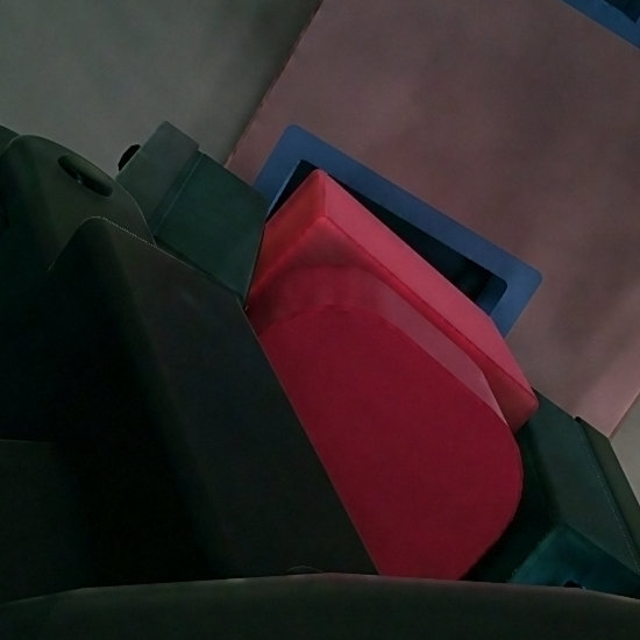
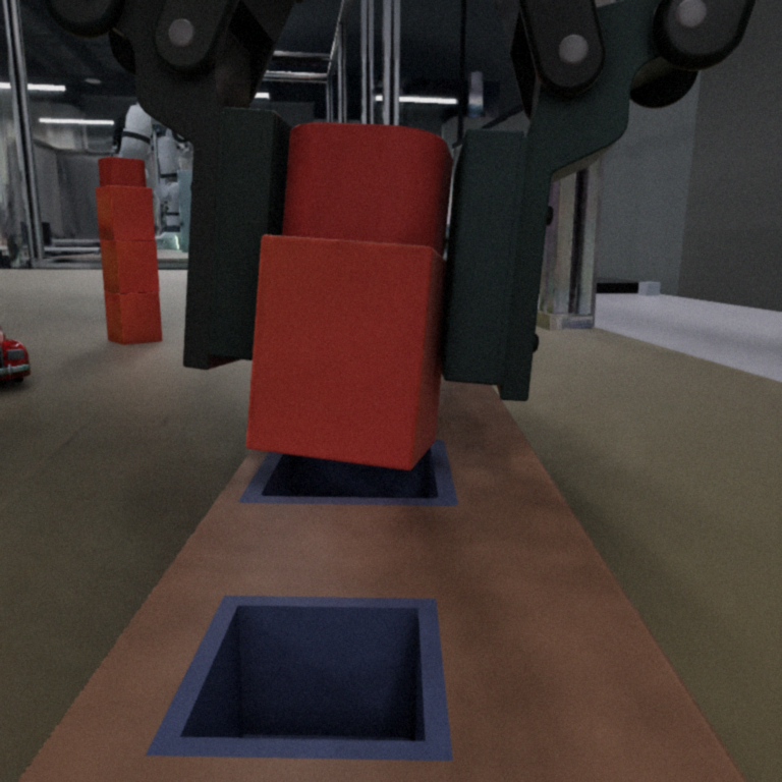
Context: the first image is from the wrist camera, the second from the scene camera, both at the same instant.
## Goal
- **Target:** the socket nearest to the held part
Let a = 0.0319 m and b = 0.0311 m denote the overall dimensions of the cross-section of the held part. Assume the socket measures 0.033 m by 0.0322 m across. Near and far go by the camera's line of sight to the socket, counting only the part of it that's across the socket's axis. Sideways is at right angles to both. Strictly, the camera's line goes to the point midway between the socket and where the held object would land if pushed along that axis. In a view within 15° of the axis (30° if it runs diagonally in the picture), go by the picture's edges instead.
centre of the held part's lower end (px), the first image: (326, 335)
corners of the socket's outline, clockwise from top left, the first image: (299, 156), (510, 283), (382, 480), (178, 361)
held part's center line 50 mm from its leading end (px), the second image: (370, 191)
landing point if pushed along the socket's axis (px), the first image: (330, 324)
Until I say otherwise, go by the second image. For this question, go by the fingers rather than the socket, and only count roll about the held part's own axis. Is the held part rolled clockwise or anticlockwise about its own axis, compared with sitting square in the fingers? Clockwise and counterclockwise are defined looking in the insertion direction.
clockwise
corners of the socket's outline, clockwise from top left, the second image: (289, 442), (430, 444), (438, 498), (260, 496)
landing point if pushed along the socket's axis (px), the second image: (348, 468)
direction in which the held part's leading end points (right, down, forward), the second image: [-0.09, 0.99, 0.10]
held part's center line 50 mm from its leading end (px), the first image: (335, 457)
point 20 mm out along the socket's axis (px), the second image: (354, 371)
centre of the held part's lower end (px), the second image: (348, 445)
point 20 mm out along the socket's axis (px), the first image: (325, 370)
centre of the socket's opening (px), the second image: (355, 466)
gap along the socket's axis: 5.0 mm
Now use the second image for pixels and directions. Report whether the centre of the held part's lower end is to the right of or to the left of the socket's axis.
left
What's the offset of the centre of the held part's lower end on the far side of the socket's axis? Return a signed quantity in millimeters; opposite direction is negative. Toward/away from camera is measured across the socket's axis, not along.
-0.9
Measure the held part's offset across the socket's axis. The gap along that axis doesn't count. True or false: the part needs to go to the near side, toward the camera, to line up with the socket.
False
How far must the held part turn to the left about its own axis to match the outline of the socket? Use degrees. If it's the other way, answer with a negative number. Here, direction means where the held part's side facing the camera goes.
-11
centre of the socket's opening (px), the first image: (342, 323)
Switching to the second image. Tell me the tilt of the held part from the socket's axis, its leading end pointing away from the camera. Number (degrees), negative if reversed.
-7
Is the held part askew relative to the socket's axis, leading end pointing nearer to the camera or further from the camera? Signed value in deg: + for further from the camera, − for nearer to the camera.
-7
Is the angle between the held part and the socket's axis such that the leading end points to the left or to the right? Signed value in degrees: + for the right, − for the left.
-5
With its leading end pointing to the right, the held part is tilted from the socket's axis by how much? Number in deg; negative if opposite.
-5
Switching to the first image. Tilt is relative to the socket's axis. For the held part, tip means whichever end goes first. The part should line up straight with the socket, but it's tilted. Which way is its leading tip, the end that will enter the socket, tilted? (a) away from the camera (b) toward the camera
a
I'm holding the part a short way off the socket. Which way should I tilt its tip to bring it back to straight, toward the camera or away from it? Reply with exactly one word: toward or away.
toward
